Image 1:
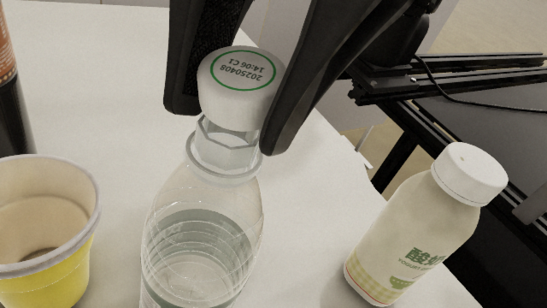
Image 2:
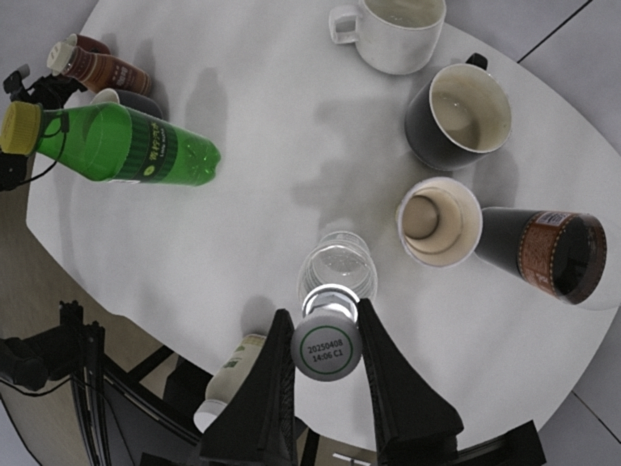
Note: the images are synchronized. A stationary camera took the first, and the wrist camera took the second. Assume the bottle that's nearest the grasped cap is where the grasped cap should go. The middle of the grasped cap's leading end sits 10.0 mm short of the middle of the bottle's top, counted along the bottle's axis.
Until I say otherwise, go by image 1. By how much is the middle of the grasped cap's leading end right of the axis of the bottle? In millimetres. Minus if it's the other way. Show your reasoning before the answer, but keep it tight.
Leading end at (242, 101), bottle at (231, 125)
Gap along the axis ≈ 10.0 mm
Pushed straight on, it lands at (237, 122)
Its miss has a component of 4.8 px right
Scale that way ≈ 2.63 px/mm
Offset = 4.8 / 2.63 = 1.8 mm
Answer: 1.8
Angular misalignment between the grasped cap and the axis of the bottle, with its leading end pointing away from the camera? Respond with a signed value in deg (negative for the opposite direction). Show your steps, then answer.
Leading end at (242, 101)
10 mm back along its center line: (243, 79)
If it were straight, that would be at (248, 77)
The difference has a component of 2.3 px towards the camera
At about 1.47 px/mm, that's 2.3 / 1.47 = 1.6 mm
Its tail end leans asin(1.6 / 10) = 9° that way, so its leading end points away from the camera
Answer: 9
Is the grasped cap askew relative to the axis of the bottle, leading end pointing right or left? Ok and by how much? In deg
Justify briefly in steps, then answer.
Leading end at (242, 101)
10 mm back along its center line: (243, 79)
If it were straight, that would be at (248, 77)
The difference has a component of 5.0 px left
At about 2.9 px/mm, that's 5.0 / 2.9 = 1.7 mm
Its tail end leans asin(1.7 / 10) = 10° that way, so its leading end points right
Answer: right, 10°
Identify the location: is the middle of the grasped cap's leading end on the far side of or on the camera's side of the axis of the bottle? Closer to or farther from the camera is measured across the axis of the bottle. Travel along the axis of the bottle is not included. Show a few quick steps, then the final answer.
Image 1: leading end at (242, 101), bottle at (231, 125)
Image 2: leading end at (326, 341), bottle at (329, 325)
Let g be the gap along the axis, d the offset away from image 1's camera, and s the offset to the right in image 1
s ≈ 1.8 mm
In image 1 it looks 9.6 mm out along the axis: 0.79 g + 0.62 d - 0.01 s = 9.6
In image 2 it looks 0.4 mm across the axis (right is positive): 0.63 d - 0.77 s = 0.4
Solving: g = 9.9 mm, d = 2.8 mm
Answer: far side
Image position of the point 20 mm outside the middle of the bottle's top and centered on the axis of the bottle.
(242, 80)
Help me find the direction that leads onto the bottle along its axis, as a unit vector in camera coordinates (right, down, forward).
[-0.27, 0.71, 0.65]
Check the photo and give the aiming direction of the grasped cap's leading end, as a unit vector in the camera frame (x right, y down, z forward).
[-0.09, 0.63, 0.77]
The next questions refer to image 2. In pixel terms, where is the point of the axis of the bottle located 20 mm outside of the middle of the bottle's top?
(325, 345)
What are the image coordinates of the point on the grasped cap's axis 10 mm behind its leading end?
(326, 347)
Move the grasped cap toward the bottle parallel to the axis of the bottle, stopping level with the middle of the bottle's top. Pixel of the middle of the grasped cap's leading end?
(328, 331)
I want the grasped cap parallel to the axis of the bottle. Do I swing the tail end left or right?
left
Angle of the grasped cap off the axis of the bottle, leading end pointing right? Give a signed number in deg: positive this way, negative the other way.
-2
